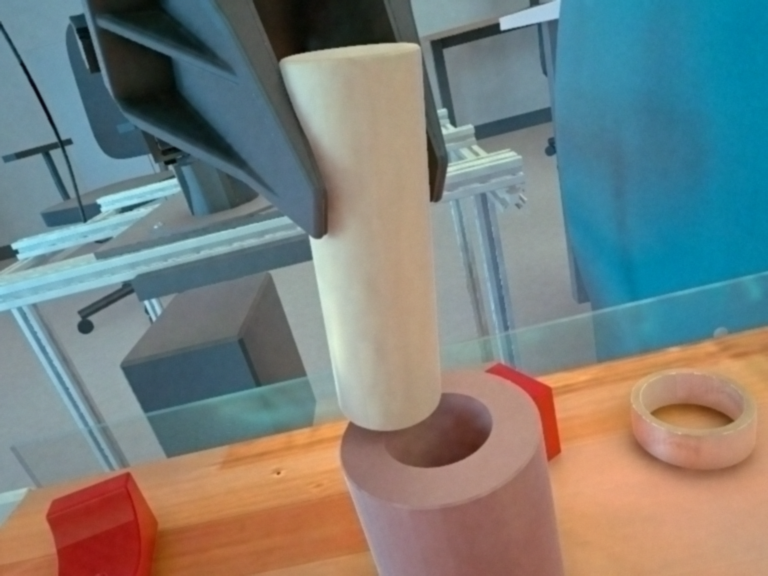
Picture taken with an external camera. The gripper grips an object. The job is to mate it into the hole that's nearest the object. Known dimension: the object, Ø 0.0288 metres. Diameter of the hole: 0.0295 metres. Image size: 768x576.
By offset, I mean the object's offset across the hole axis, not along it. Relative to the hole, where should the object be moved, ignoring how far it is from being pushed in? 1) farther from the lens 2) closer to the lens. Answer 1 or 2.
2

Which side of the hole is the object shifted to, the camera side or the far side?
The far side, 11.7 mm.

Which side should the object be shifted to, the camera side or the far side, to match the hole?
The camera side, 11.7 mm.

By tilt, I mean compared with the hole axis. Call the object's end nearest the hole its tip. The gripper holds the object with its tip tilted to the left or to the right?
The tip is tilted to the left.

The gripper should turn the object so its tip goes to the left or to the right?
So the tip goes to the right.

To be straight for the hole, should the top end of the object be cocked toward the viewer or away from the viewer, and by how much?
Away from the viewer, 6°

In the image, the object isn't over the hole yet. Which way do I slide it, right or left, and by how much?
Right, 10.0 mm
